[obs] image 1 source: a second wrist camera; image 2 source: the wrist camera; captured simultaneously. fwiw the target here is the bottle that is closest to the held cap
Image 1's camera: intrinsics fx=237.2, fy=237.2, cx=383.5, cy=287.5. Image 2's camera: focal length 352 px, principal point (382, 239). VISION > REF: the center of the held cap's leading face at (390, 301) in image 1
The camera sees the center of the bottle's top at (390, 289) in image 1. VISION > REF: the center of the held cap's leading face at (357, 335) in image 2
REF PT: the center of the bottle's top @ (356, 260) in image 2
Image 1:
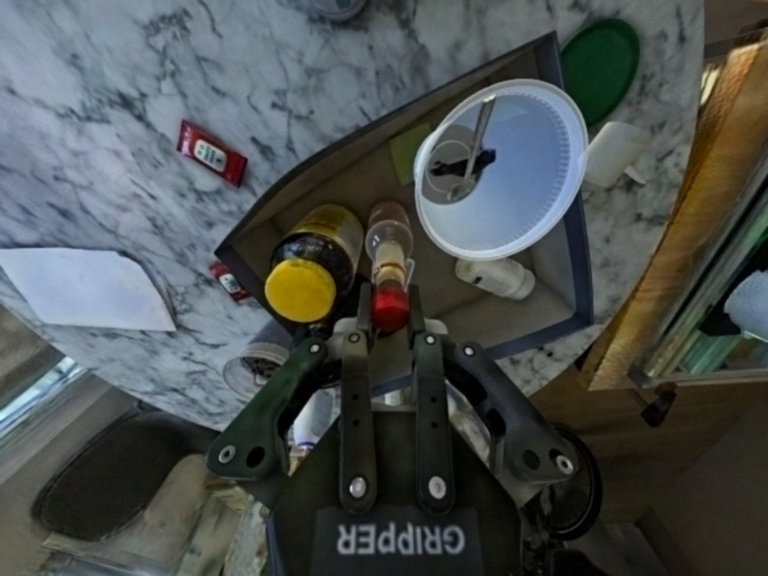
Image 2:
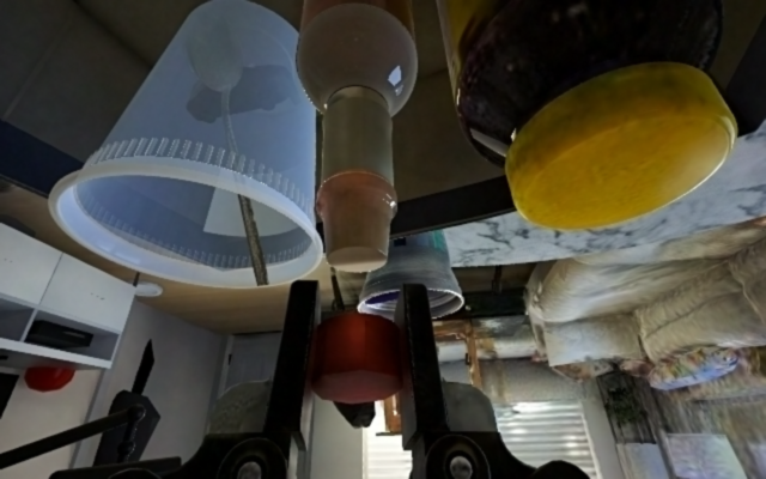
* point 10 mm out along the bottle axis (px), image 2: (356, 292)
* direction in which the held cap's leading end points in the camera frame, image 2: [-0.04, -0.74, 0.67]
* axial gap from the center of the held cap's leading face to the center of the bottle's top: 20.9 mm

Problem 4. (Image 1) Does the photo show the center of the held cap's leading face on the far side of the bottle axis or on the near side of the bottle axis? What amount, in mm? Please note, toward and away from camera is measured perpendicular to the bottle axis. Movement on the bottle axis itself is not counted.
4.7 mm to the near side

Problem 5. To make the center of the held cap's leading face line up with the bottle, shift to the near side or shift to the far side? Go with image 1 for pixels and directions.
far side
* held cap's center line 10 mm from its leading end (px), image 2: (357, 370)
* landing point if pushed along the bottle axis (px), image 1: (389, 284)
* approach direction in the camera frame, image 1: [0.01, -0.53, 0.85]
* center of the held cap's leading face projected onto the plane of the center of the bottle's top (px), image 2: (357, 267)
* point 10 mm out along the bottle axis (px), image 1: (390, 297)

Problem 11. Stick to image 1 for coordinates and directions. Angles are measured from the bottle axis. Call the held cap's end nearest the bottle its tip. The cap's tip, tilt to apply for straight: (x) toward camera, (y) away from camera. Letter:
y
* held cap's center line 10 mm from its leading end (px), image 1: (390, 313)
